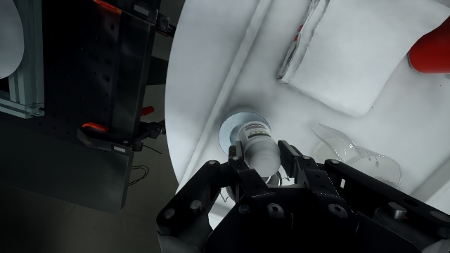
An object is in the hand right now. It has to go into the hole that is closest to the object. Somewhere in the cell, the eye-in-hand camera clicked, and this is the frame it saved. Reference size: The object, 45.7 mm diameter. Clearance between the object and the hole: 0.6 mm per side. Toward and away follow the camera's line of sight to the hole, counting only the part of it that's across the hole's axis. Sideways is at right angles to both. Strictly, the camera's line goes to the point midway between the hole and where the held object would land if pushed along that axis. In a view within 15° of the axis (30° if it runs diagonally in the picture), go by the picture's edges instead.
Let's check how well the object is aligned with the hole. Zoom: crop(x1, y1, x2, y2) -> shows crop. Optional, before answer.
crop(190, 80, 290, 180)
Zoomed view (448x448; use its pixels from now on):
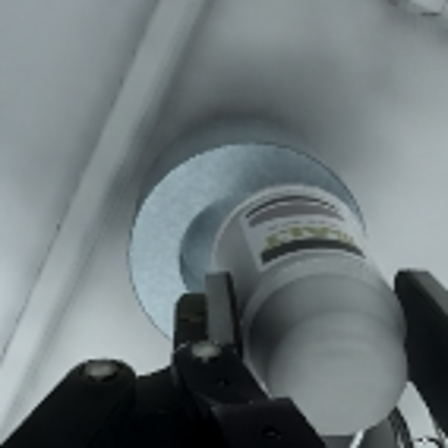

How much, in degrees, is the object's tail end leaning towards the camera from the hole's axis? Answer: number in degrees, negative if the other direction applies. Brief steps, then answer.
Leading end at [287, 256]
50 mm back along its center line: [321, 336]
If it were straight, that would be at [322, 336]
The difference has a component of 0.5 px away from the camera
At about 3.9 px/mm, that's 0.5 / 3.9 = 0.1 mm
Its tail end leans asin(0.1 / 50) = 0° that way
=> 0

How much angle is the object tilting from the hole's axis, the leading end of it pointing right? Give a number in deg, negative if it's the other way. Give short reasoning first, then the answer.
Leading end at [287, 256]
50 mm back along its center line: [321, 336]
If it were straight, that would be at [322, 336]
The difference has a component of 1.1 px left
At about 4.43 px/mm, that's 1.1 / 4.43 = 0.2 mm
Its tail end leans asin(0.2 / 50) = 0° that way
=> 0

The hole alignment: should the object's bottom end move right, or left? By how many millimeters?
12.4 mm left

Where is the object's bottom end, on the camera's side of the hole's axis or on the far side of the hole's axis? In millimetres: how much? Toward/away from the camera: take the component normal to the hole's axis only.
6.8 mm to the camera's side
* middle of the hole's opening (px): [247, 259]
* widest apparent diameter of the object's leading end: 154 px
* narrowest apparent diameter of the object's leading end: 140 px
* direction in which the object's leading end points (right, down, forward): [0.03, -0.30, 0.95]

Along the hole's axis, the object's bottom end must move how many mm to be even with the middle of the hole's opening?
Hard to tell from this far: about 9 to 33 mm. A closer look would settle it.
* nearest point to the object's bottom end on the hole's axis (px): [255, 288]
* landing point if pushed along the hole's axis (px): [275, 229]
